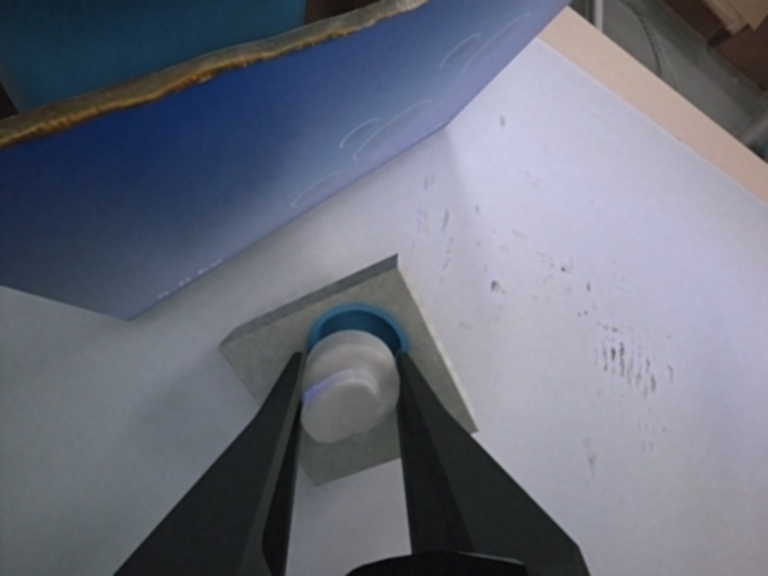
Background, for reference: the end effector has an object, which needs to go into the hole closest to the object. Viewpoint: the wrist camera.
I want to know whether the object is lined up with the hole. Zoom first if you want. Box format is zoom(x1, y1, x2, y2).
zoom(240, 260, 430, 450)
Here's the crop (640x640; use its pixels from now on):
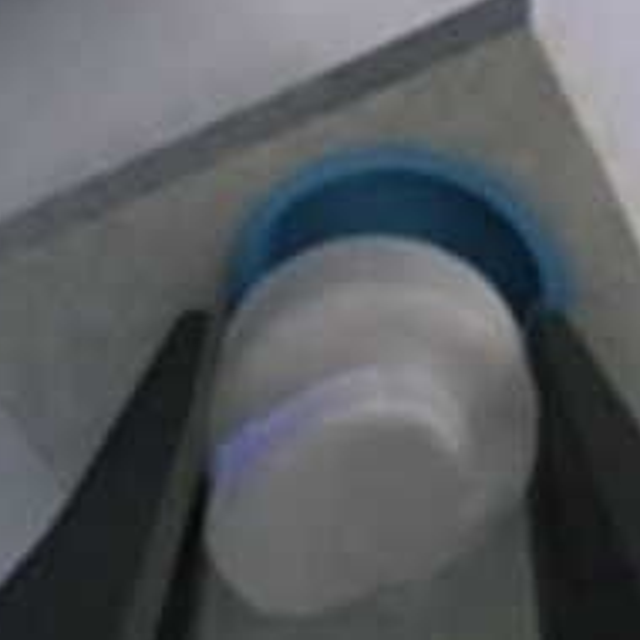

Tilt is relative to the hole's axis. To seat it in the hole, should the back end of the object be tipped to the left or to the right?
left

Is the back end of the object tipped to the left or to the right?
right

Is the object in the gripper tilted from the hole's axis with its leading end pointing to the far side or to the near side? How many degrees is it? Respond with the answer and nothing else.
Far side, 8°

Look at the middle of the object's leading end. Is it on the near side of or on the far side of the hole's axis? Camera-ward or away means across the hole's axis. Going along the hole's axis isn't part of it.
Far side

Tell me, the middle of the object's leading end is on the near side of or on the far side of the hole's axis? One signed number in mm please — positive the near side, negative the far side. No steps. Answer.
-2.0

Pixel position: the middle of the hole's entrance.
(395, 306)

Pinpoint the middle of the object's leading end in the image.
(372, 378)

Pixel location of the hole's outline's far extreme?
(366, 429)

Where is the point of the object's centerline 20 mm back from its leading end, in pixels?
(376, 475)

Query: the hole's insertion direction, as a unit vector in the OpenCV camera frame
[0.05, -0.34, 0.94]

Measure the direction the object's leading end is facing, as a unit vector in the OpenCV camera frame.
[-0.10, -0.24, 0.97]

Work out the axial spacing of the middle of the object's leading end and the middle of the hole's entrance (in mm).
12.9 mm

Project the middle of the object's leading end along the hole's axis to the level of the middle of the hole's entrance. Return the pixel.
(387, 319)
